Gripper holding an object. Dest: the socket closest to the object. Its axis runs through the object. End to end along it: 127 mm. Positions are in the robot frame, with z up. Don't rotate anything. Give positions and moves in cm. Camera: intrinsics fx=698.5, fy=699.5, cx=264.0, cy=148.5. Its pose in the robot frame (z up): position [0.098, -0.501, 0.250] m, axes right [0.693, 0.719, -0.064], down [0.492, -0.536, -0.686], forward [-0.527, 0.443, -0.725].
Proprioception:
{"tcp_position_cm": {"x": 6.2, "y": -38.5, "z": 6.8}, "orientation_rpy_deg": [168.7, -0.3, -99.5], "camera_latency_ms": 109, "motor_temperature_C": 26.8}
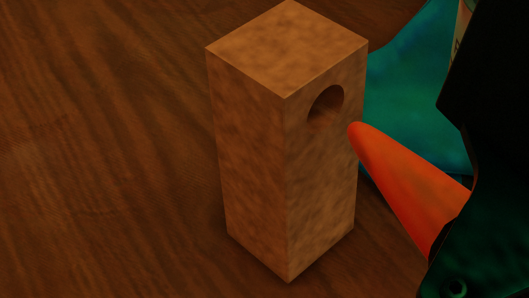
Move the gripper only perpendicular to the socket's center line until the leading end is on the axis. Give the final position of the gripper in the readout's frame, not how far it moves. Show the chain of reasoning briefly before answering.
Now at {"x": 6.2, "y": -38.5, "z": 6.8}
Move by {"x": 0.0, "y": -0.2, "z": 0.2}
x: 6.2 + 0.0 = 6.2
y: -38.5 - 0.2 = -38.7
z: 6.8 + 0.2 = 7.0
Final answer: {"x": 6.2, "y": -38.7, "z": 7.0}
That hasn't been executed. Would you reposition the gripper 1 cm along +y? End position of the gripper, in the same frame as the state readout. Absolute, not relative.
{"x": 6.2, "y": -37.5, "z": 6.8}
